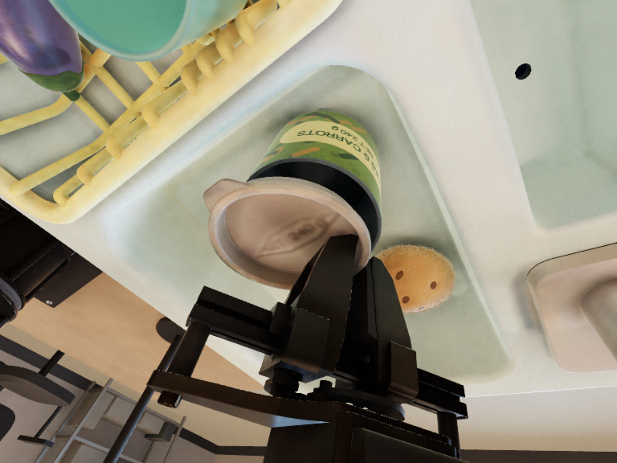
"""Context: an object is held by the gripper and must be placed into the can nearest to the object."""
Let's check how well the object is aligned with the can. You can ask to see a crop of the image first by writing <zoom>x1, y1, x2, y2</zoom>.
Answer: <zoom>170, 90, 510, 430</zoom>
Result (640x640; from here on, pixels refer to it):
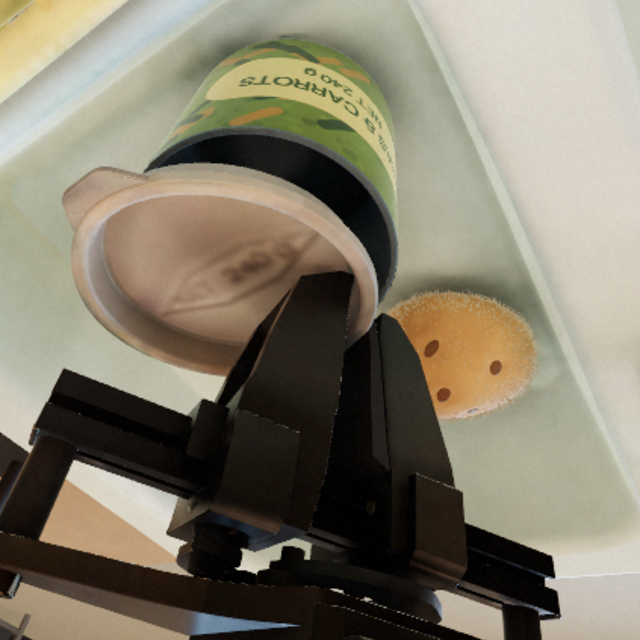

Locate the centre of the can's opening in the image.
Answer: (257, 254)

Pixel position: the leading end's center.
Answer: (228, 267)

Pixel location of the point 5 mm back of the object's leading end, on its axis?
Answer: (225, 284)

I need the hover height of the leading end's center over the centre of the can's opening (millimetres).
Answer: 6.7 mm

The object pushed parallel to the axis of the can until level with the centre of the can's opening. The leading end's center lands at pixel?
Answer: (234, 248)

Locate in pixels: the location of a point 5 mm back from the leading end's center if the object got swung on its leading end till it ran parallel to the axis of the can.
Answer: (223, 281)

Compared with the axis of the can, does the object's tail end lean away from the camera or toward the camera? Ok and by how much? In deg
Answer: Away, 7.6°

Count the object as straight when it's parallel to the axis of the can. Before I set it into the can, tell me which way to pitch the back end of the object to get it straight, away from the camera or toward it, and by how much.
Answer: Toward the camera by 7.6°

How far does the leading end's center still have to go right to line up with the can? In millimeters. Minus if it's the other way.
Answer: +5.4

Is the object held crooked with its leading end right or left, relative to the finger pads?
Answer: Left
